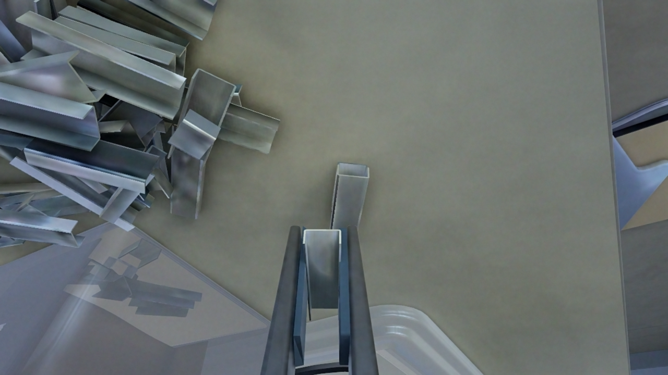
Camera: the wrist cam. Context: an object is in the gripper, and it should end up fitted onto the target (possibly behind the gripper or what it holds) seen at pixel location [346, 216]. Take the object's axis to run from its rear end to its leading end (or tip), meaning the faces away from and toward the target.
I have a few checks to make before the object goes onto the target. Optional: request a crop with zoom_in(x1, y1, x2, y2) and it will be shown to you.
zoom_in(230, 70, 480, 320)
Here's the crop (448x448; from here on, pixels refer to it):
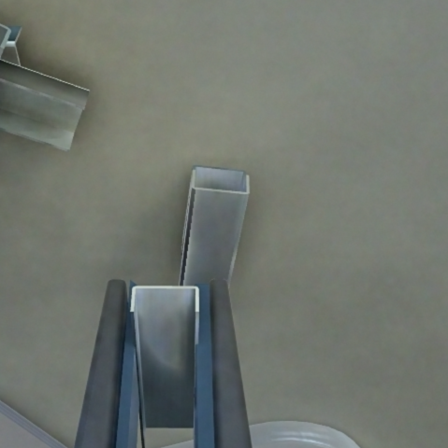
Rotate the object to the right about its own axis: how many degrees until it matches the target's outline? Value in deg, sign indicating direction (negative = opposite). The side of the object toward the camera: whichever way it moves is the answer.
5
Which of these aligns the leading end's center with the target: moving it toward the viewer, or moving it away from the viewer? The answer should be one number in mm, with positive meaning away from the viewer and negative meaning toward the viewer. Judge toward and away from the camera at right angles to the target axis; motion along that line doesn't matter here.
-1.6
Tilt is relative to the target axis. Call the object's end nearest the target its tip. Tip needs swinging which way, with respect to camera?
Toward the camera.
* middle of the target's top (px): (208, 263)
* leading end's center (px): (167, 364)
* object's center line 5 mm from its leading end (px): (167, 383)
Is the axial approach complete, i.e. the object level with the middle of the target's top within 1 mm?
no
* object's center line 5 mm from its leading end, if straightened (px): (166, 384)
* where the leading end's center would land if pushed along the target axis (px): (176, 265)
